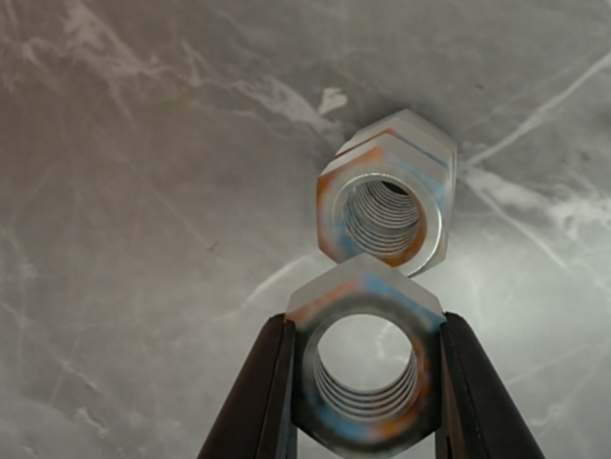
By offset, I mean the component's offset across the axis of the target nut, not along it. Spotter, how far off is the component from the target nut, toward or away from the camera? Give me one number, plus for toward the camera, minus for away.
-11 mm
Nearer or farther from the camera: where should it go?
nearer
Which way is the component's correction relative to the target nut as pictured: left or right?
Left
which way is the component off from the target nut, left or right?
right
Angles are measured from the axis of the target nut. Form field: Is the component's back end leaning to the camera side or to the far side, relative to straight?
The back end leans 14.0° to the camera side.
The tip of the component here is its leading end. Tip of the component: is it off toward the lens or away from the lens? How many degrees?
Away from the lens, 14.0°
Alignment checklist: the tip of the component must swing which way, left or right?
right
